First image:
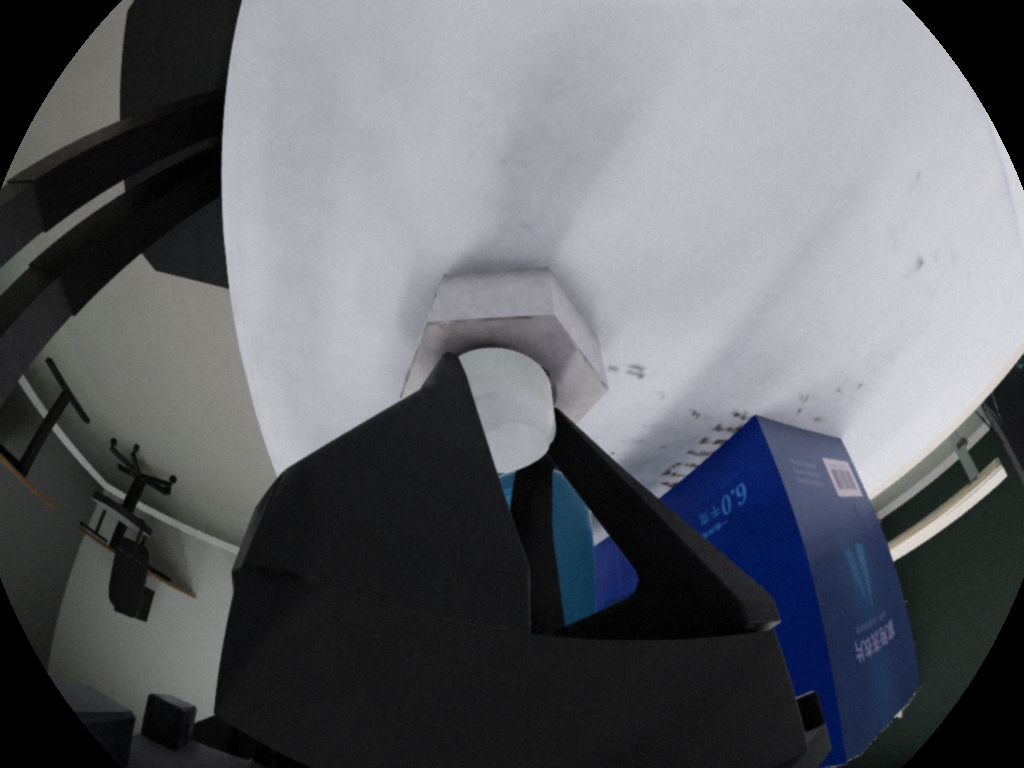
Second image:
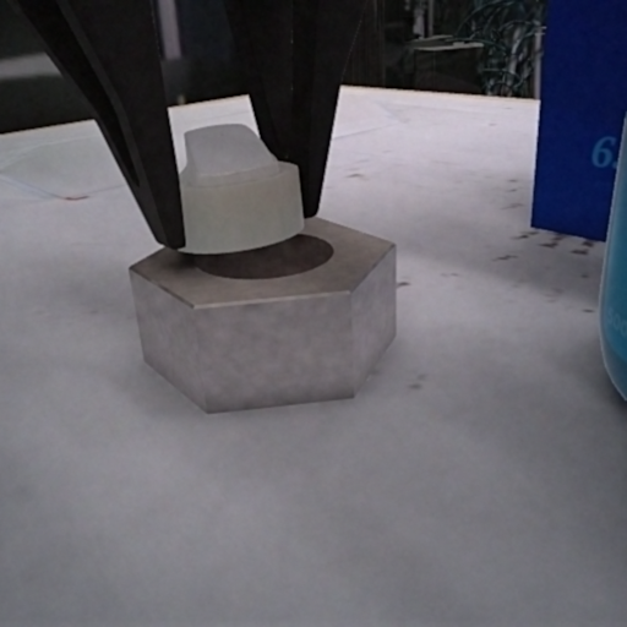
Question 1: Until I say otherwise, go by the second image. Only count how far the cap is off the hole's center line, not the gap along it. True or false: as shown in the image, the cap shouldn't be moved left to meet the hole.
True
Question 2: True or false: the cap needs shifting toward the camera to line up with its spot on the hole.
True
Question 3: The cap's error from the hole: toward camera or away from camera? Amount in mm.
Away from camera, 2 mm.
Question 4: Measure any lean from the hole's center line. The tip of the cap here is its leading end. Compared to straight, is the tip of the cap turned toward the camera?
Yes
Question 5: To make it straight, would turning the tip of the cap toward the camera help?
No
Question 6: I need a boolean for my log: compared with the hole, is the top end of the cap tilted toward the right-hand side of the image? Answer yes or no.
no
